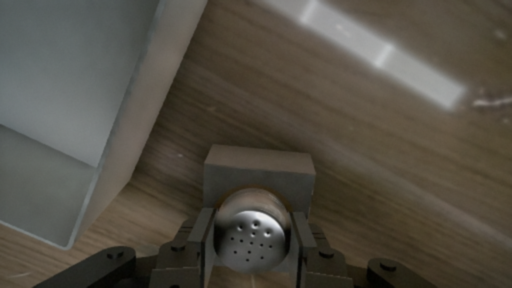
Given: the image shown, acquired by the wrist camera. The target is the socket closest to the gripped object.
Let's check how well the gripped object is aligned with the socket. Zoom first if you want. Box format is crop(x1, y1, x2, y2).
crop(180, 140, 310, 270)
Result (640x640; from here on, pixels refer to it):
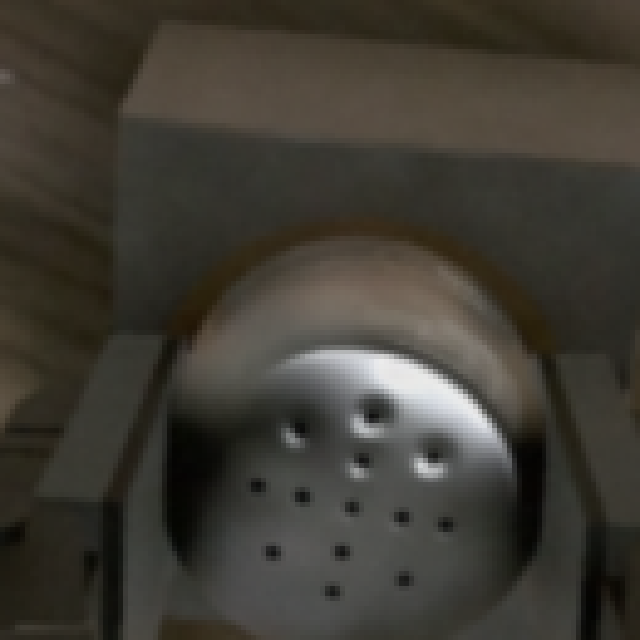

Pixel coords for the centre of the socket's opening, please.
[360, 401]

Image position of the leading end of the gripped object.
[358, 403]

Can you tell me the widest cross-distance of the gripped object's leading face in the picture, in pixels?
349

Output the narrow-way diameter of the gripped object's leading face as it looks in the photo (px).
325

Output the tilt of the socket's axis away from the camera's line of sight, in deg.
34.1

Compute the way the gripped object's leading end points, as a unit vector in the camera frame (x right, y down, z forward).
[0.02, -0.20, 0.98]

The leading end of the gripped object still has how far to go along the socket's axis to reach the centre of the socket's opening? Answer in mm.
5.7 mm

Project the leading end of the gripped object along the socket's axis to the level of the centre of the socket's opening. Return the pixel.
[361, 369]

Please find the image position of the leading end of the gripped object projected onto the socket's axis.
[357, 435]

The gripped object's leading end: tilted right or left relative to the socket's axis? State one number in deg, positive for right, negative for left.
-0.6

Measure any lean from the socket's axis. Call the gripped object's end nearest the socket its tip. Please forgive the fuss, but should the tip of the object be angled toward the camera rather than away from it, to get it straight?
Yes

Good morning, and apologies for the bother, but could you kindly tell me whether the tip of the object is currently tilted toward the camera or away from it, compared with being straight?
Away

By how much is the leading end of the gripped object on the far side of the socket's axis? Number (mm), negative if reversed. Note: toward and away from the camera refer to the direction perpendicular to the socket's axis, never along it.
-3.7

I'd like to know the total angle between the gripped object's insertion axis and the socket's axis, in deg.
9.7
